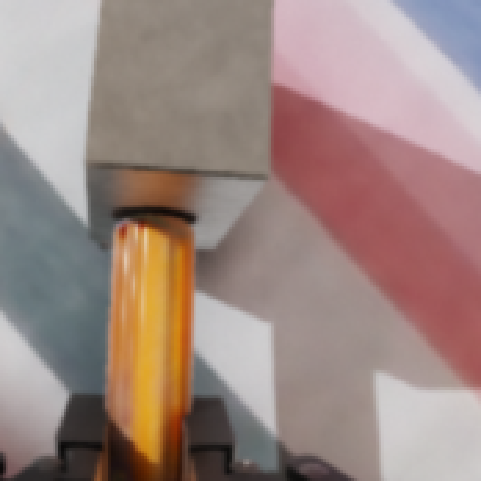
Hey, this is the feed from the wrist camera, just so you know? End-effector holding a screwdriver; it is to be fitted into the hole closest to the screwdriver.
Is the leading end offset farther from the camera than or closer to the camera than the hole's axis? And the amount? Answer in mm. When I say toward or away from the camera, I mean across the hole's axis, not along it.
Unclear from this view: somewhere between 7.0 mm closer and 3.0 mm farther. I'd look again from closer, or from another side.
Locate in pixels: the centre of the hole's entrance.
(154, 216)
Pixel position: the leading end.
(155, 218)
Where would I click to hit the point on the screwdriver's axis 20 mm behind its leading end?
(150, 328)
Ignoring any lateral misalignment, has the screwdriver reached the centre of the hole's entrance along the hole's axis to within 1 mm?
Yes
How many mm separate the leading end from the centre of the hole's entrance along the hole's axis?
0.9 mm
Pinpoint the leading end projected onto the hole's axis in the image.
(154, 221)
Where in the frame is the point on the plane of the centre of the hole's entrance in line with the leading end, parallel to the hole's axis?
(155, 213)
